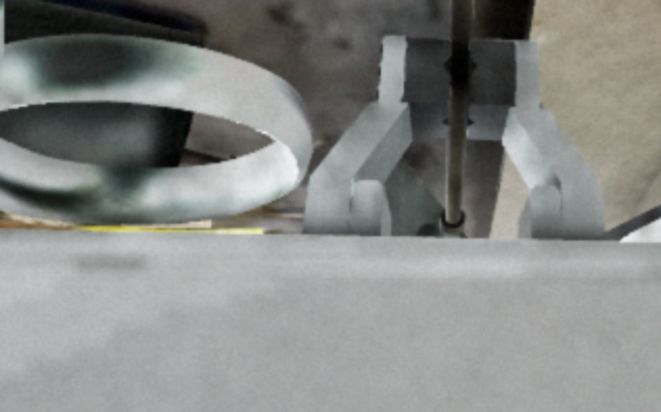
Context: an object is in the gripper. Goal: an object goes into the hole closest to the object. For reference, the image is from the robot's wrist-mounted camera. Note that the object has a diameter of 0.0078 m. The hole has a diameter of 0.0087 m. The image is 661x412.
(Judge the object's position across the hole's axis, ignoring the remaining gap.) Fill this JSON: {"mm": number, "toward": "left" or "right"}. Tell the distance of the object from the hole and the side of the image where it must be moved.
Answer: {"mm": 6.9, "toward": "left"}
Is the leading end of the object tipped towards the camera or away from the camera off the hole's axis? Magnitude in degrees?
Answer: 9 deg towards
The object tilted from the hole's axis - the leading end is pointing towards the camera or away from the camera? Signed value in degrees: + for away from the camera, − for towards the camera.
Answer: -9
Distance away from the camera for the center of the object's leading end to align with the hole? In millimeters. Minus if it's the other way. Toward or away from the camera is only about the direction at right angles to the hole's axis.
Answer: -3.4
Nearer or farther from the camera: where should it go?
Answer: nearer
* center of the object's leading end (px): (452, 224)
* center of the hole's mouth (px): (430, 236)
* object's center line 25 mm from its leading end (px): (454, 179)
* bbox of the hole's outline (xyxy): [416, 222, 444, 249]
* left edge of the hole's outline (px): (416, 235)
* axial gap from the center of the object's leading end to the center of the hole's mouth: 2.1 mm
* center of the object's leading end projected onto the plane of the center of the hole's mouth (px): (452, 226)
